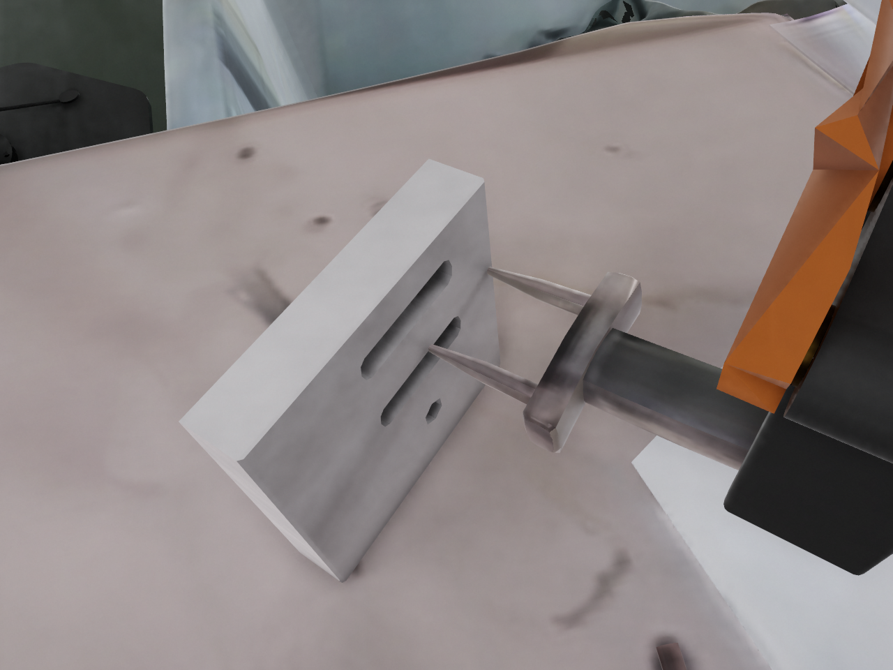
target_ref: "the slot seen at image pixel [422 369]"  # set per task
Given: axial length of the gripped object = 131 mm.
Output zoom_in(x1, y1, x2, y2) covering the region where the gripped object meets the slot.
zoom_in(230, 0, 780, 550)
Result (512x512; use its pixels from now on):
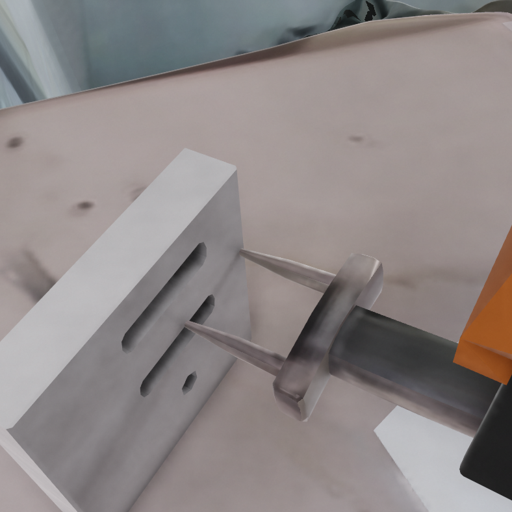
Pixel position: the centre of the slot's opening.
[179, 344]
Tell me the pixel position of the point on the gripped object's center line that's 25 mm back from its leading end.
[308, 323]
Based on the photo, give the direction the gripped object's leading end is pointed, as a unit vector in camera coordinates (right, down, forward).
[-0.81, -0.34, 0.47]
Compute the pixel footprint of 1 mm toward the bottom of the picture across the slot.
4.3
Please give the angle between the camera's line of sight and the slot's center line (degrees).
65.7
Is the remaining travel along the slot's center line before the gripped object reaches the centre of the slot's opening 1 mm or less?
Yes
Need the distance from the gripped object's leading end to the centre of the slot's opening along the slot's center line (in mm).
0
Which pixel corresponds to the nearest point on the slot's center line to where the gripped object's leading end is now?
[180, 344]
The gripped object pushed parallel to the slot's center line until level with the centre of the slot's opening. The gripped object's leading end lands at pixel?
[213, 285]
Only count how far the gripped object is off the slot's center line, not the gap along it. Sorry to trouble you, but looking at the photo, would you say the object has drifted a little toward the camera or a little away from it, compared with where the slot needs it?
away
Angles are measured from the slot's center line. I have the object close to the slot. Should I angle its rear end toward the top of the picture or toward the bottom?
Bottom
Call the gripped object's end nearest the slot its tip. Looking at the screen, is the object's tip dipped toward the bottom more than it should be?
Yes
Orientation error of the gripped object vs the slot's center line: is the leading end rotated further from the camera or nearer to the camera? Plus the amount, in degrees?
4.5° further
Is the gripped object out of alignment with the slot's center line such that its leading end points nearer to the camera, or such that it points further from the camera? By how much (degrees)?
4.5° further
